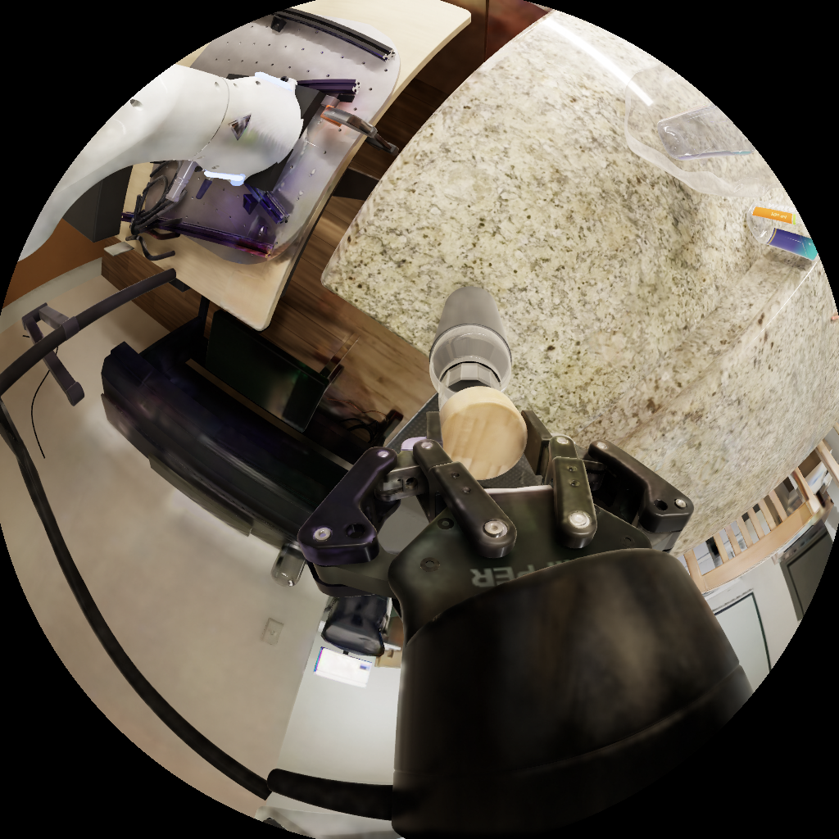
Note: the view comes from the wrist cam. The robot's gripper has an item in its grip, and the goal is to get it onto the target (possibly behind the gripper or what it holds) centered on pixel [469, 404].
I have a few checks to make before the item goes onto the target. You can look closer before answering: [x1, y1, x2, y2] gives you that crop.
[390, 330, 550, 490]
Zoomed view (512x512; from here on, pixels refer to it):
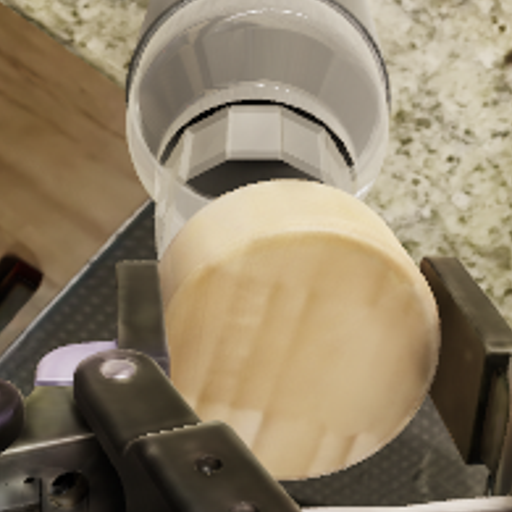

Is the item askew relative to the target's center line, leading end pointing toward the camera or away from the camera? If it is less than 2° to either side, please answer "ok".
away

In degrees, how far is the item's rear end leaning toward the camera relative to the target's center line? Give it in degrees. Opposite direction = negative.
12.4

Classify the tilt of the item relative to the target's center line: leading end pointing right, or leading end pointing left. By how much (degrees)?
left, 8.9°

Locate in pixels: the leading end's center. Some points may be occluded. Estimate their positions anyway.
(280, 304)

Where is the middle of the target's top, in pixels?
(254, 237)

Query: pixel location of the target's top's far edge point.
(254, 318)

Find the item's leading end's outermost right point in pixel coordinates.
(407, 297)

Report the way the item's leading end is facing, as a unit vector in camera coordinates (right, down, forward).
[0.02, -0.41, 0.91]

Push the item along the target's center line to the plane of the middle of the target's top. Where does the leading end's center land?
(280, 229)
